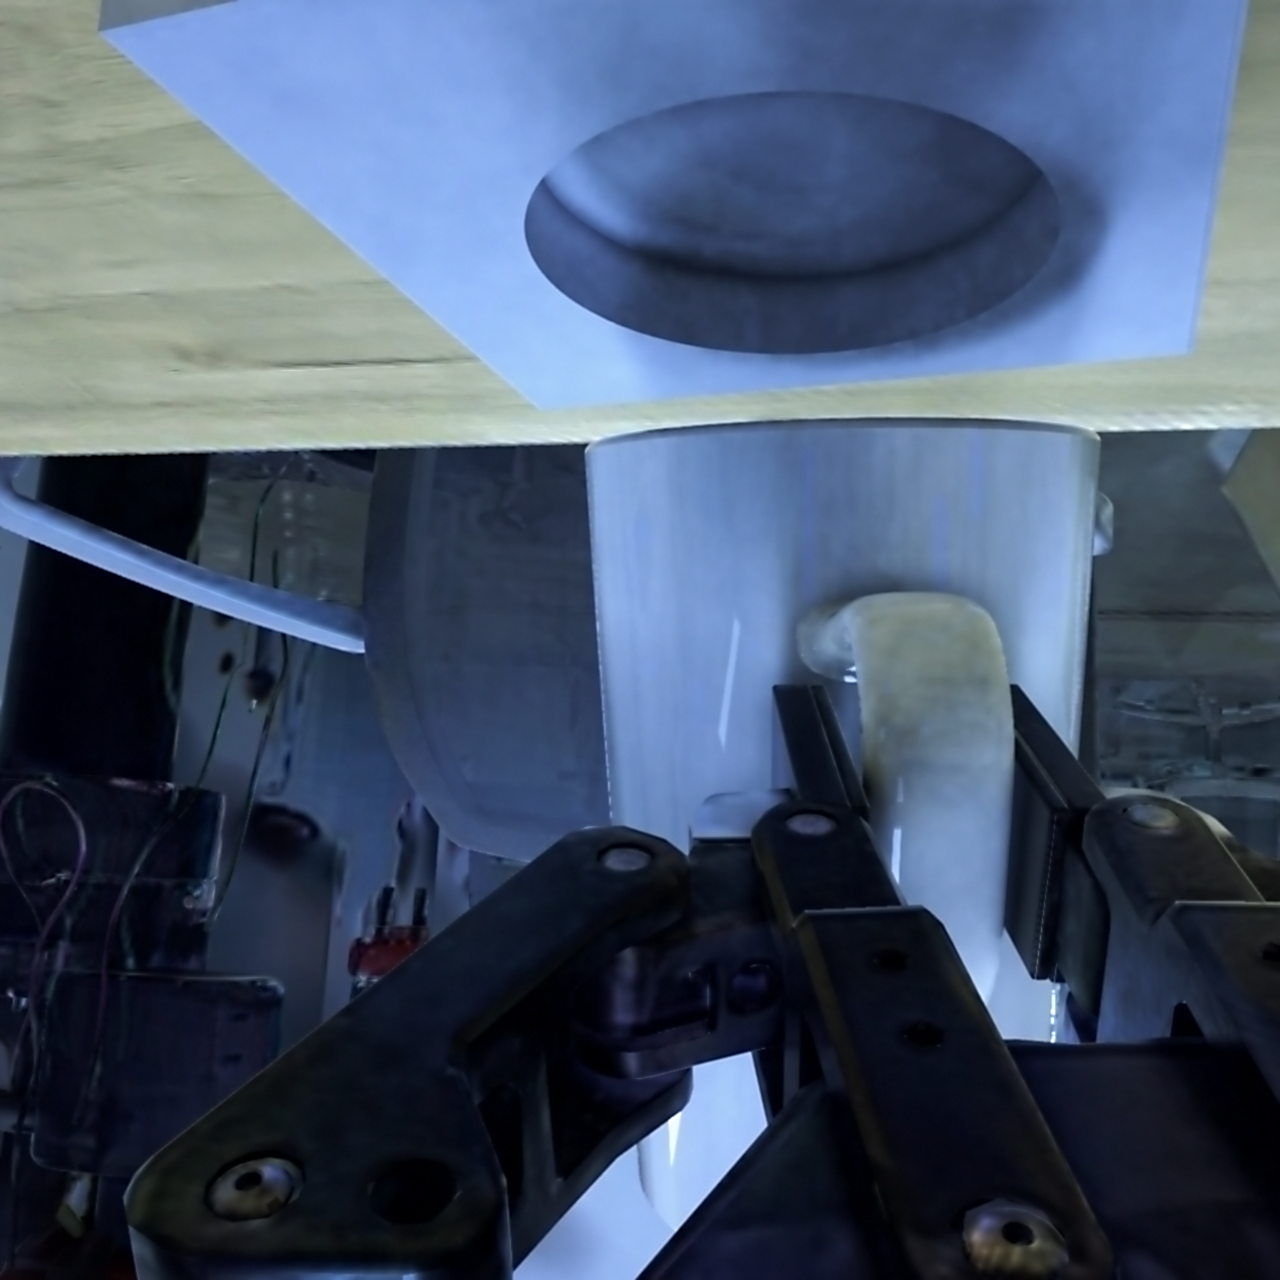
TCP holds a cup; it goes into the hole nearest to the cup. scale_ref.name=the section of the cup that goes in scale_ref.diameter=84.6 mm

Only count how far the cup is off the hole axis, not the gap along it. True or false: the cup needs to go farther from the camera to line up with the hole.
False

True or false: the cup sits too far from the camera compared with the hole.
True
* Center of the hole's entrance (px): (786, 249)
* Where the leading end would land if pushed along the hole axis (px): (838, 285)
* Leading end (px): (835, 442)
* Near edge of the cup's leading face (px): (844, 415)

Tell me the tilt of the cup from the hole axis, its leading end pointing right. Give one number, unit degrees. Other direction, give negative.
-1

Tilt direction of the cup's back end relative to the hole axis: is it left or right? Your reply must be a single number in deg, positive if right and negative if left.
1

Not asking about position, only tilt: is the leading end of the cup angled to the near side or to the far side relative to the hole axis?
Near side

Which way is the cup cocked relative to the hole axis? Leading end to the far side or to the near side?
Near side
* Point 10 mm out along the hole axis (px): (784, 306)
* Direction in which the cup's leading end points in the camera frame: [-0.01, -1.00, -0.07]
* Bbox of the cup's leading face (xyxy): [584, 414, 1099, 460]
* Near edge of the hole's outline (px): (782, 90)
